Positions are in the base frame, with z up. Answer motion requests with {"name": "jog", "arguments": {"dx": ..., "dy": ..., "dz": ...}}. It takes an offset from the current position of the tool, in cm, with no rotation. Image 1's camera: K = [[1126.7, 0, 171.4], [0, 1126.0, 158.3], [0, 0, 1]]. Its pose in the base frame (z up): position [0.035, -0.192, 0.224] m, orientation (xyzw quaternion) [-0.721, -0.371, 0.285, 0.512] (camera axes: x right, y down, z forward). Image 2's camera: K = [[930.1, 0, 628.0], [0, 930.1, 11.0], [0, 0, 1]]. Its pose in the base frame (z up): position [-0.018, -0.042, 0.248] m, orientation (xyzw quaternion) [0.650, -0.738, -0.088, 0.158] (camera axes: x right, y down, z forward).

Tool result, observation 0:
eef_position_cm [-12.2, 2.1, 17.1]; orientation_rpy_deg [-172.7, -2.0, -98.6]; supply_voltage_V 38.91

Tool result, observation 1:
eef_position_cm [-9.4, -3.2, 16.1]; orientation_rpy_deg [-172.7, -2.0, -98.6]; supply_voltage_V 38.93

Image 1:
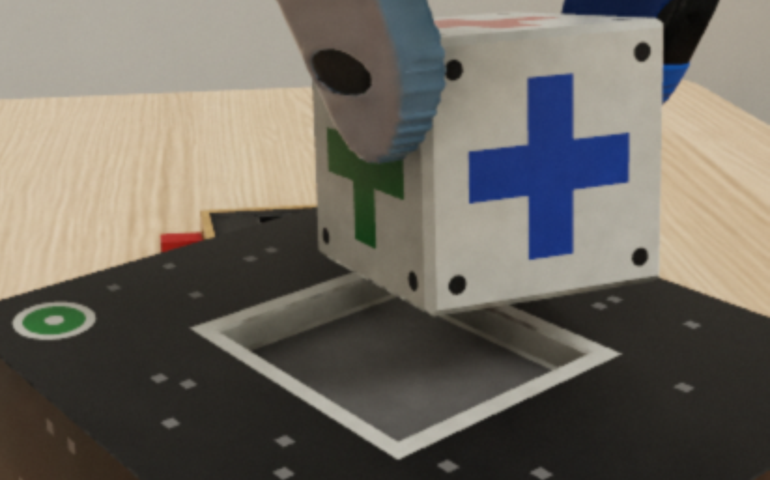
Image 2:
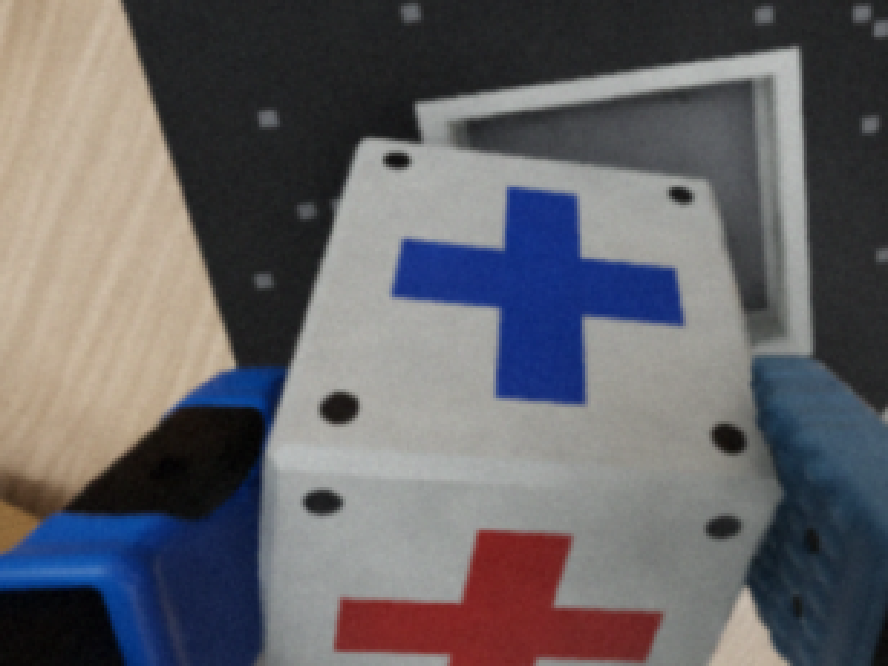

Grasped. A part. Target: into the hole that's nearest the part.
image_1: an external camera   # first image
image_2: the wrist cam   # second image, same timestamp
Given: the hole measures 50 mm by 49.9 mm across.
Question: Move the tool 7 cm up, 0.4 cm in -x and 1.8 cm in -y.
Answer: {"name": "jog", "arguments": {"dx": -0.4, "dy": -1.8, "dz": 7.0}}
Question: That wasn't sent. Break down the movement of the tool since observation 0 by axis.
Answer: [2.8, -5.3, -1.0]
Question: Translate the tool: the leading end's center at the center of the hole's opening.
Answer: {"name": "jog", "arguments": {"dx": -0.3, "dy": -1.8, "dz": -1.2}}
